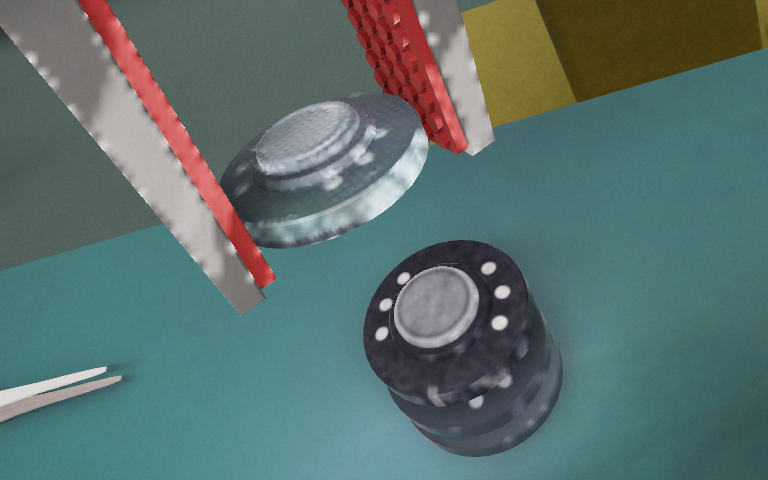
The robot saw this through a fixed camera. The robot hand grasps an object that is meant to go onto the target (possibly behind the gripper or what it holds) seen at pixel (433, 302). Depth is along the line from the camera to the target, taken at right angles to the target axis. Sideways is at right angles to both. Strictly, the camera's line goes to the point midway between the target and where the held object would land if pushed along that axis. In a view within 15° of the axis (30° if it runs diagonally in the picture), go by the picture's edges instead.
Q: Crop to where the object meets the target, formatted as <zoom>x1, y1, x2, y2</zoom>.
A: <zoom>100, 0, 570, 470</zoom>
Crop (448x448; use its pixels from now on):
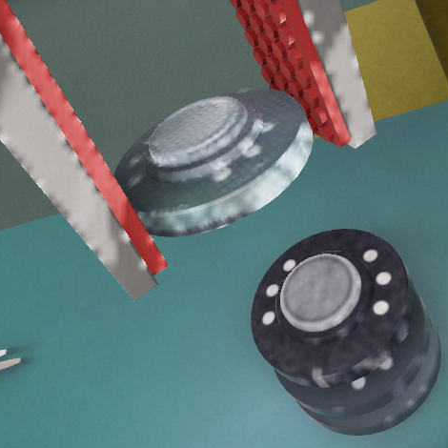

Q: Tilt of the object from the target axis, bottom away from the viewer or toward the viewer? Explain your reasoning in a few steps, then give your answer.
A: Bottom at (216, 169)
10 mm back along its center line: (194, 123)
If it were straight, that would be at (188, 134)
The difference has a component of 6.7 px away from the viewer
At about 3.67 px/mm, that's 6.7 / 3.67 = 1.8 mm
Its top leans asin(1.8 / 10) = 10° that way, so its bottom points toward the viewer
Answer: toward

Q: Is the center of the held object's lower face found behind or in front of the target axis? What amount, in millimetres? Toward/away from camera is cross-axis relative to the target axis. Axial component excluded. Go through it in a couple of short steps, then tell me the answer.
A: Bottom at (216, 169), target at (317, 288)
Gap along the axis ≈ 39.4 mm
Pushed straight on, it lands at (305, 278)
Its miss has a component of 15.3 px away from the viewer
Scale that way ≈ 3.73 px/mm
Offset = 15.3 / 3.73 = 4.1 mm
Answer: behind, 4.1 mm

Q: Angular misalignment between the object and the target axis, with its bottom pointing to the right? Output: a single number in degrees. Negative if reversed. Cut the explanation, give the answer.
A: -11

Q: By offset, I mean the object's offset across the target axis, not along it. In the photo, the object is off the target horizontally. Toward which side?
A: The left side

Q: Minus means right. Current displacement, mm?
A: 0.7 mm

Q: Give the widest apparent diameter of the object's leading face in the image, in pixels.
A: 205 px

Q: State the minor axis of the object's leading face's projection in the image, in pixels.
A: 103 px

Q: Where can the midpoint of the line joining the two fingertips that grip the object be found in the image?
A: (225, 180)

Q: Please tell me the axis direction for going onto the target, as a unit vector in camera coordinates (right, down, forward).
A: [0.43, 0.54, 0.73]

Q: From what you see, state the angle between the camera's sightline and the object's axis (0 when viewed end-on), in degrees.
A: 60 degrees

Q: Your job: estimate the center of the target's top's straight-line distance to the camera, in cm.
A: 17.1 cm

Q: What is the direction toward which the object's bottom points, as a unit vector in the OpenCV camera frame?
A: [0.35, 0.74, 0.57]

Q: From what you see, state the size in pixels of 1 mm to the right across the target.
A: 4.8
